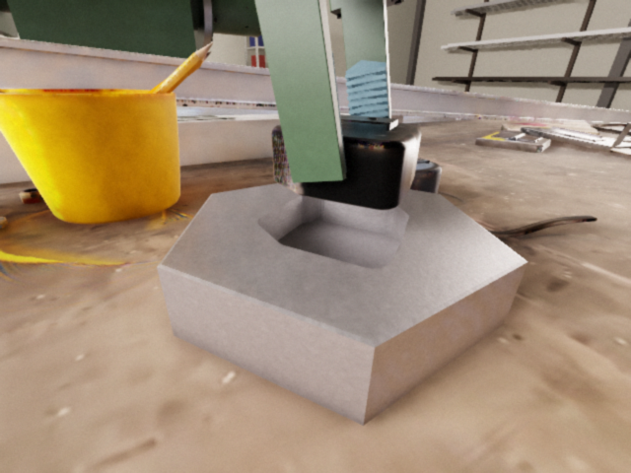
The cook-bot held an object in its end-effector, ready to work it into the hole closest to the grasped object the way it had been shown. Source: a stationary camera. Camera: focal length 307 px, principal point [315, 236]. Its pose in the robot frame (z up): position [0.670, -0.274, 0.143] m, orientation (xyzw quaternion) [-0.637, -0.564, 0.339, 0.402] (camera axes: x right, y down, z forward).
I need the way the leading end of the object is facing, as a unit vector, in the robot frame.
[0.00, 0.01, -1.00]
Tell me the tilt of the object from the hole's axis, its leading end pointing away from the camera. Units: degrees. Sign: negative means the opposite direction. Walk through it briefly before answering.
If it were straight, the object would be seen about 74° from end-on
It's seen about 74° from end-on
Its top leans 74 - 74 = 0°
So: 0
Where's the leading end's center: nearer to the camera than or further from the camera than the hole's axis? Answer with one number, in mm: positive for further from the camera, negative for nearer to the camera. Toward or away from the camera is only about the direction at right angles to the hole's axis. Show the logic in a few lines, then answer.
Leading end at [347, 181], hole at [336, 219]
Gap along the axis ≈ 15.3 mm
Pushed straight in, it lands at [345, 207]
Its miss has a component of 13.2 px further from the camera
Scale that way ≈ 0.69 px/mm
Offset = 13.2 / 0.69 = 19.1 mm
So: 19.1
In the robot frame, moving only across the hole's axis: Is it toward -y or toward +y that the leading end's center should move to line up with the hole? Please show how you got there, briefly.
Move to the right ≈ -4.3 mm, along [0.23, 0.97, 0.00]
Move further from the camera ≈ -19.3 mm, along [-0.97, 0.23, 0.00]
y: -4.3 × 0.97 + -19.3 × 0.23 = -8.6 mm
So: -y
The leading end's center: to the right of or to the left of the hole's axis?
right
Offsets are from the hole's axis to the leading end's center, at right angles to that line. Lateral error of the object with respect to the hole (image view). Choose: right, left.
Right
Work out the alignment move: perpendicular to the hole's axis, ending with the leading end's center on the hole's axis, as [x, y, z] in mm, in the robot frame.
[17.8, -8.6, 0.0]
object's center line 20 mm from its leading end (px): [349, 144]
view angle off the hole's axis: 67°
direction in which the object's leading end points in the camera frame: [-0.01, 0.89, 0.45]
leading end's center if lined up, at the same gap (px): [338, 191]
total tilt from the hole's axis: 0°
